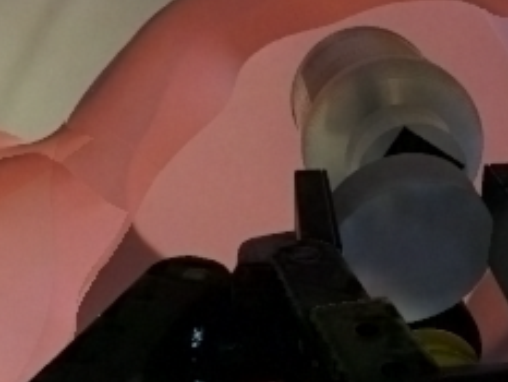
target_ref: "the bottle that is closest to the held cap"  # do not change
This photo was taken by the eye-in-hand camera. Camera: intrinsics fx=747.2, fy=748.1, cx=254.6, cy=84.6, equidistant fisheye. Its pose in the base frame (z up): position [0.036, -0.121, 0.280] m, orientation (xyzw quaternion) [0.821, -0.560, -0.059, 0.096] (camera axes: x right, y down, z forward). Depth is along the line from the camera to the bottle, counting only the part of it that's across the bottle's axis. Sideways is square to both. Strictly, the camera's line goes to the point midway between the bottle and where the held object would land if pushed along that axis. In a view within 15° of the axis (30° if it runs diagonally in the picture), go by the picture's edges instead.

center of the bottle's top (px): (412, 178)
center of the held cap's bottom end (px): (399, 226)
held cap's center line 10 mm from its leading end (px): (410, 252)
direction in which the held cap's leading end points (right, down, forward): [-0.07, -0.40, 0.91]
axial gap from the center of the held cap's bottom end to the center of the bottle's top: 27.3 mm
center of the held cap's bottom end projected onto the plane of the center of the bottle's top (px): (380, 185)
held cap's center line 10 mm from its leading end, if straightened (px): (408, 244)
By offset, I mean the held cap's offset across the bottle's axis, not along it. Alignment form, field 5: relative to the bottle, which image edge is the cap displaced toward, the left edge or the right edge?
Left edge
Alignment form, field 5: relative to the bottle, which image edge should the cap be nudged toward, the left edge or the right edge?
Right edge
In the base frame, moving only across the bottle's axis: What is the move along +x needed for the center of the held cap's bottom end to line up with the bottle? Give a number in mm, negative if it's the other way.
+4.9
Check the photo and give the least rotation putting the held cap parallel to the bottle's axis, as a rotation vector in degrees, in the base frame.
[-7, 9, 0]
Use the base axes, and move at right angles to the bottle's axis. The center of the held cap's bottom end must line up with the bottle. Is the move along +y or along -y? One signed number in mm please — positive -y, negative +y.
+7.5
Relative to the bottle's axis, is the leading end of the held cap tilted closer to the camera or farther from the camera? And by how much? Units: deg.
11° closer
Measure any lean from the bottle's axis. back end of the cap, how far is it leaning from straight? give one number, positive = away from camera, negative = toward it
+11°
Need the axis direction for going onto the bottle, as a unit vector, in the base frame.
[0.00, 0.00, -1.00]
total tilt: 11°
